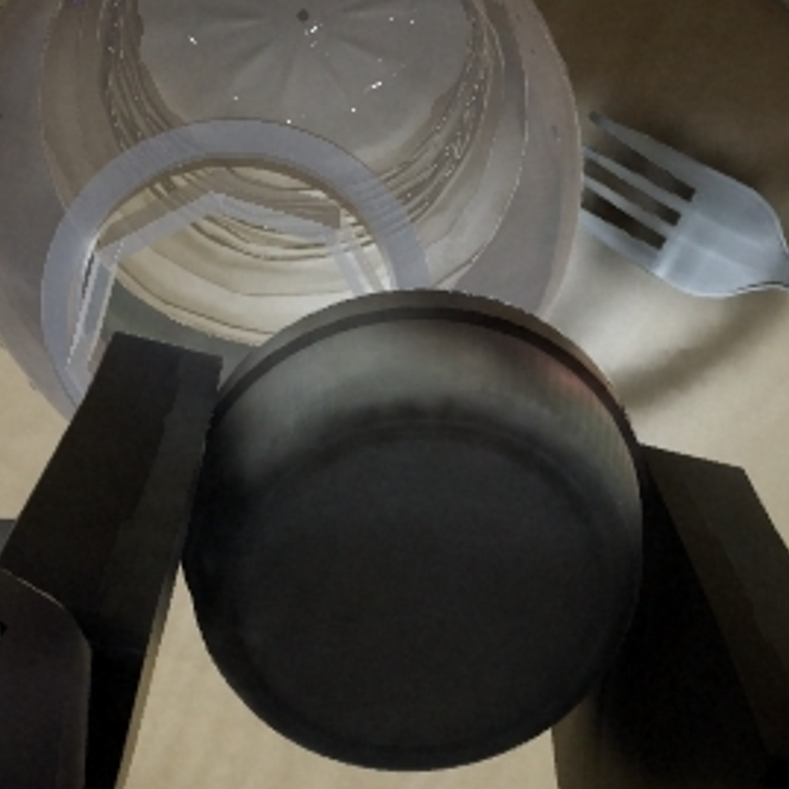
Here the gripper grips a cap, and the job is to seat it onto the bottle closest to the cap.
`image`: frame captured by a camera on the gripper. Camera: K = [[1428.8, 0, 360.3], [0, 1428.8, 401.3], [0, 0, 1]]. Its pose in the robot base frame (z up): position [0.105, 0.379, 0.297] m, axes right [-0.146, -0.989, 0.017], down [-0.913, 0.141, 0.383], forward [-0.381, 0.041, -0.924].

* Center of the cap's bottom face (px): [410, 505]
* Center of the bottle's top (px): [231, 354]

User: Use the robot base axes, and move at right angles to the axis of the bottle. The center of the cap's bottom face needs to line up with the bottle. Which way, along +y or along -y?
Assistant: +y
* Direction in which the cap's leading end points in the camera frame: [0.00, -0.40, 0.91]
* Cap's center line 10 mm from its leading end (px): [416, 586]

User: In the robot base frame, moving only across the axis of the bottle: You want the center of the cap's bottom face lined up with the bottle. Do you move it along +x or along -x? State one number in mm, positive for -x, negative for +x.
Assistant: -6
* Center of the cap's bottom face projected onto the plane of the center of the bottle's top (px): [400, 409]
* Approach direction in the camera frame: [-0.02, -0.38, 0.92]

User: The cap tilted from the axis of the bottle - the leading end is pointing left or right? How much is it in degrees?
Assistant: 1 degree right

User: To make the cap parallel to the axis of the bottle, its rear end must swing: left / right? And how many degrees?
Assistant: 1 degree right

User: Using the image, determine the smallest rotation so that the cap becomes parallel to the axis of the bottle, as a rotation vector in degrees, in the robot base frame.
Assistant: [1, 1, 0]
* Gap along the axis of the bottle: 16 mm
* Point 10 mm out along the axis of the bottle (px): [221, 407]

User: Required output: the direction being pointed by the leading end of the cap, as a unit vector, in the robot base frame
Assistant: [0.02, -0.02, -1.00]

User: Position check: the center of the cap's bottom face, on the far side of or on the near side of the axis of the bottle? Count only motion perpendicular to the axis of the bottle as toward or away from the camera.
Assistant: Far side

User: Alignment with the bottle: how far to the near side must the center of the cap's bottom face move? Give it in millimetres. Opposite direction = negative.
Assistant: 4
